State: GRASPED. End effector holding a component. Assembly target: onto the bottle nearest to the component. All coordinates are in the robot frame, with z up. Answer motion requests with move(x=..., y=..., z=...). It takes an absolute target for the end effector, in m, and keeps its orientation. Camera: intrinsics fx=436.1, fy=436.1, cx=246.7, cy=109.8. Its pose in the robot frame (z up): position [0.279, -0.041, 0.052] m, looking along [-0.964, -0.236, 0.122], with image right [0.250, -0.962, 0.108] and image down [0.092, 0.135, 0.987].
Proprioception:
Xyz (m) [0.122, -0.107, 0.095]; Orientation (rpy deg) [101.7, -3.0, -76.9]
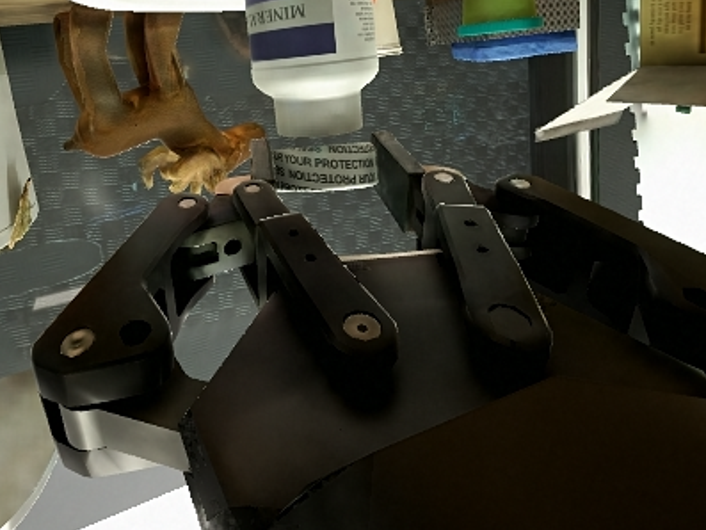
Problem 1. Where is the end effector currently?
[0.122, -0.107, 0.095]
